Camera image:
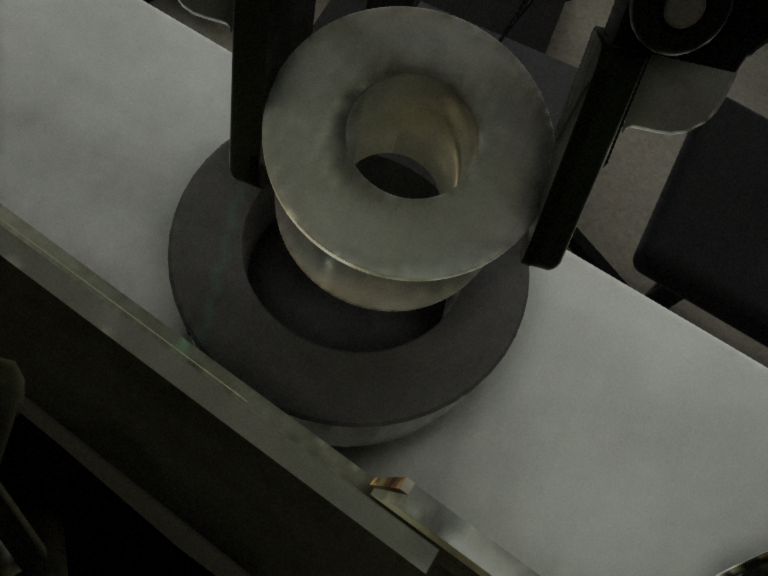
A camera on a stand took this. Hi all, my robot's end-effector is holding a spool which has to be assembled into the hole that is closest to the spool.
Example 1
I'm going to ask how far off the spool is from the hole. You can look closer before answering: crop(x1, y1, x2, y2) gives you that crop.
crop(200, 10, 630, 440)
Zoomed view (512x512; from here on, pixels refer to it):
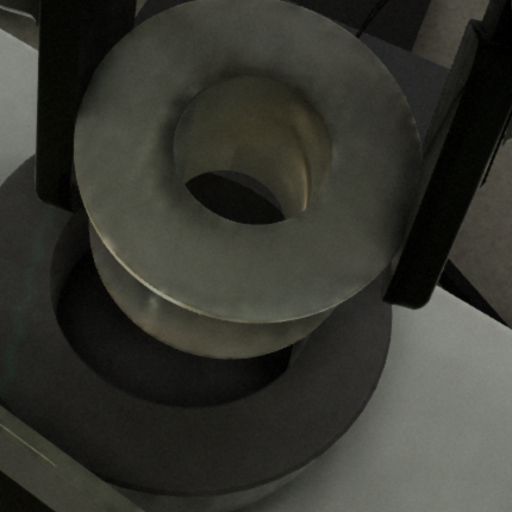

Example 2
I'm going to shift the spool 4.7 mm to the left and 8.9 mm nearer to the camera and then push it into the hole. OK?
No. Tilt the spool's upper end 12 deg further from the camera, pivoting on its lower end. Then make that move, and slide it straight in.

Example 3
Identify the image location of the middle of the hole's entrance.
[187, 278]

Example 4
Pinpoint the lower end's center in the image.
[226, 226]

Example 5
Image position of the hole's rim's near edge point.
[153, 402]

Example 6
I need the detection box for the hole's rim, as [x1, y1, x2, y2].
[50, 170, 317, 406]

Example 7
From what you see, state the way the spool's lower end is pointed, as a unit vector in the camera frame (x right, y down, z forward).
[-0.11, 0.21, 0.97]

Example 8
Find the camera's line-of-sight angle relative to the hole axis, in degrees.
29 deg

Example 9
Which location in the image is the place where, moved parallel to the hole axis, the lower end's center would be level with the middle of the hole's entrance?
[220, 247]

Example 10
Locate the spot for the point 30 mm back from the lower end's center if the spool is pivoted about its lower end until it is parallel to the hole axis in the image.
[258, 116]
